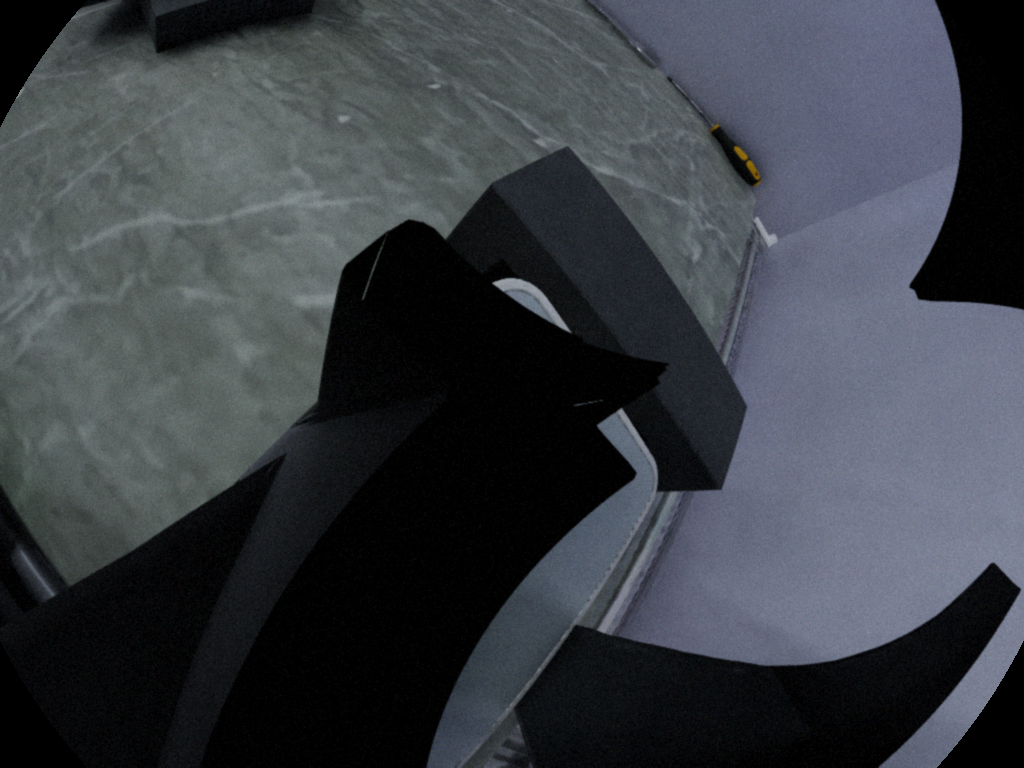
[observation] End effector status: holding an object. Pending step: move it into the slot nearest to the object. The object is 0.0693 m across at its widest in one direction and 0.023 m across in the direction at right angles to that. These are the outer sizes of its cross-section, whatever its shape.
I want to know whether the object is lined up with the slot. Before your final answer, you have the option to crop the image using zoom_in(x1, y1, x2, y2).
zoom_in(390, 0, 950, 560)
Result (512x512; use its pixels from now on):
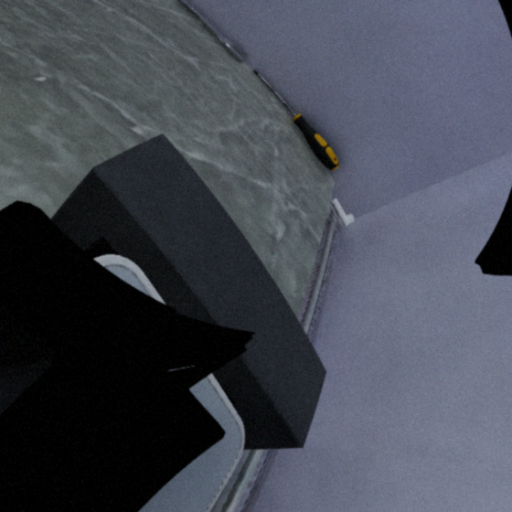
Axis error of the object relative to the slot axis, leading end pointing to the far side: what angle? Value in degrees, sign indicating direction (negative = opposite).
-7
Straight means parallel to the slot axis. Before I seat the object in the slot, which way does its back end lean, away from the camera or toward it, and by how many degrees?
Away from the camera, by 7 degrees.
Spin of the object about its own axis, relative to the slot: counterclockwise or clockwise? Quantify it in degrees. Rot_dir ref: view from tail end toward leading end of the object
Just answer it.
Clockwise, 10°
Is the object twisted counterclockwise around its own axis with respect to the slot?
No
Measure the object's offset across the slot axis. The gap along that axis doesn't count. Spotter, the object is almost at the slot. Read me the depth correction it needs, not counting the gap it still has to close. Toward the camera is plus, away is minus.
-19 mm
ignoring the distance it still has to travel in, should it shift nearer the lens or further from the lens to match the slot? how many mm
further from the lens, 19 mm
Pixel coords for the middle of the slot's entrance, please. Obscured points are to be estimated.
[150, 334]
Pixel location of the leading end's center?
[169, 354]
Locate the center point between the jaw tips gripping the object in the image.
[60, 496]
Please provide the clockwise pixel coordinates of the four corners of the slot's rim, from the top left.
[63, 265], [99, 232], [235, 404], [186, 410]
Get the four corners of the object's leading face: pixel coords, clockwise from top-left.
[76, 271], [131, 252], [248, 428], [190, 417]
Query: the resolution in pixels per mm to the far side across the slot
1.8
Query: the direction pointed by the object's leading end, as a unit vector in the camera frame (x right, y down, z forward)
[0.58, -0.71, 0.40]
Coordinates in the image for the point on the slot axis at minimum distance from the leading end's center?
[125, 365]
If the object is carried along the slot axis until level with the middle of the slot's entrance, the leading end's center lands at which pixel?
[194, 319]
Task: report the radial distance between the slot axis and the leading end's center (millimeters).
20 mm
